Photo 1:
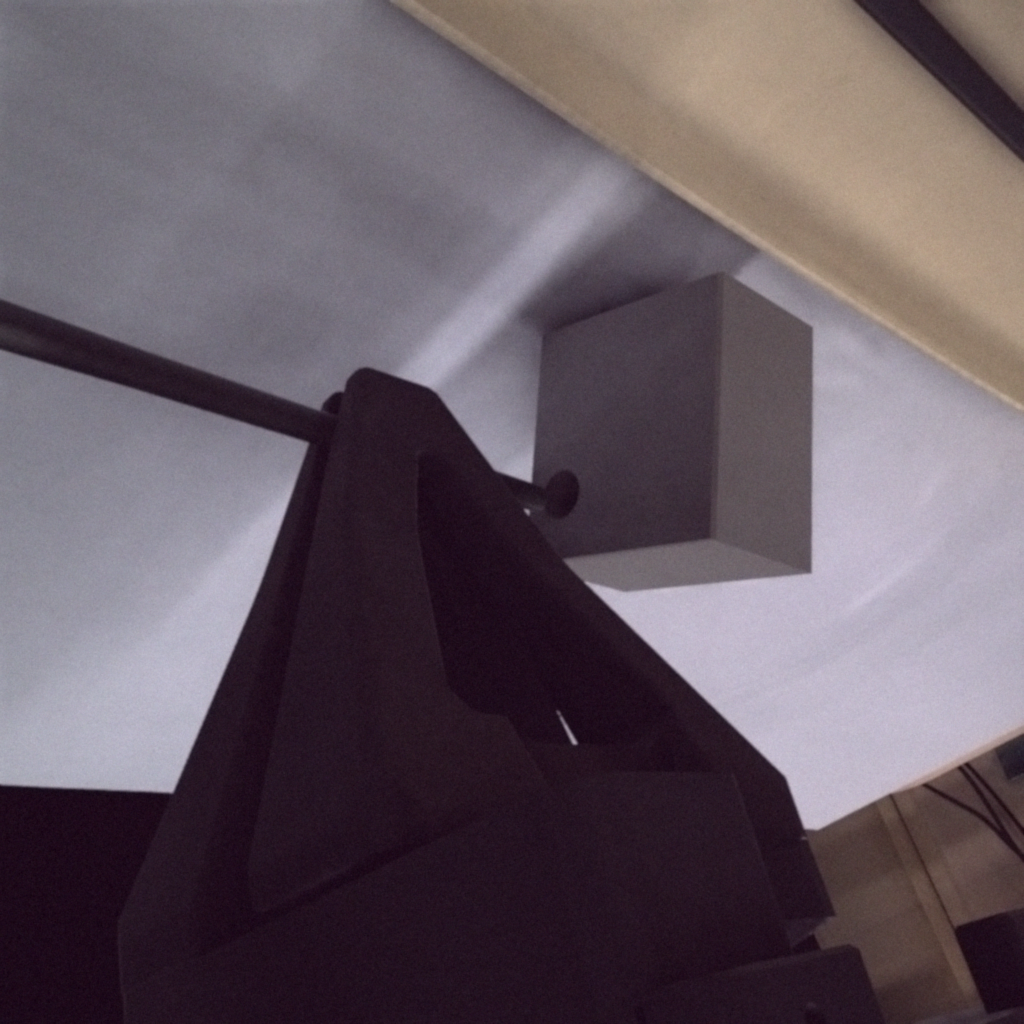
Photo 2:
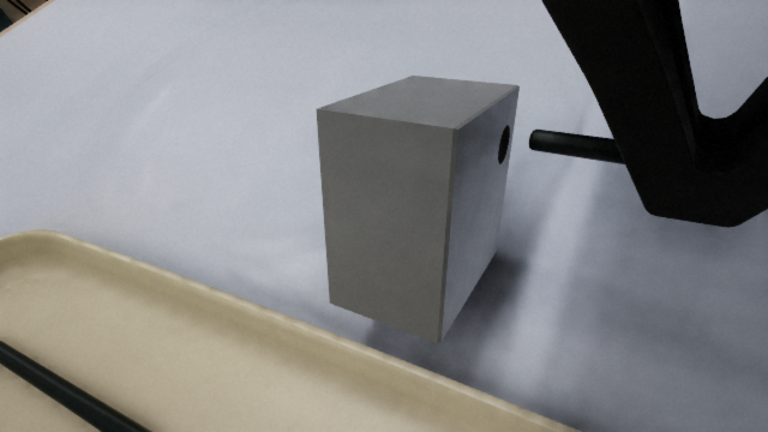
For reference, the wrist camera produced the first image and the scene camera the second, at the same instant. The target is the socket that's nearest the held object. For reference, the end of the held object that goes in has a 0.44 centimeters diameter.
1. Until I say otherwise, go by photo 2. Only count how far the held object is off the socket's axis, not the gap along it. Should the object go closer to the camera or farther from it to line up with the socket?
Farther
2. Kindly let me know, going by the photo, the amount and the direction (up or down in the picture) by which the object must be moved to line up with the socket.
Down, 2 mm
